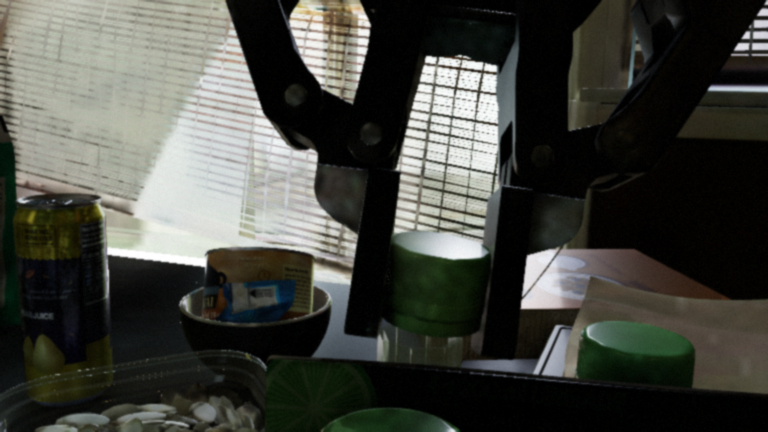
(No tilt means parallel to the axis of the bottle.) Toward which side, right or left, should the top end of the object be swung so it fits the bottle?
left
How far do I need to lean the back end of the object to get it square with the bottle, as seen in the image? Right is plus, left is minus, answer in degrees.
-5°
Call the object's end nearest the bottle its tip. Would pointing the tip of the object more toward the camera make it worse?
No
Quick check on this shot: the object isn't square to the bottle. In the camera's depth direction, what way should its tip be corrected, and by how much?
Toward the camera, 2°
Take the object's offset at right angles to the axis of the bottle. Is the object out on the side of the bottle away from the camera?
No
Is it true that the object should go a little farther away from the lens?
Yes
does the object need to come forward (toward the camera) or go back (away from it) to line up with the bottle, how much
back, 2.3 mm
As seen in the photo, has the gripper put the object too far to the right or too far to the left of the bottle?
It has put it too far to the right.
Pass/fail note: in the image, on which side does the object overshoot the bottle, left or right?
Right
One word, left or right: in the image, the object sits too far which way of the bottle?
right
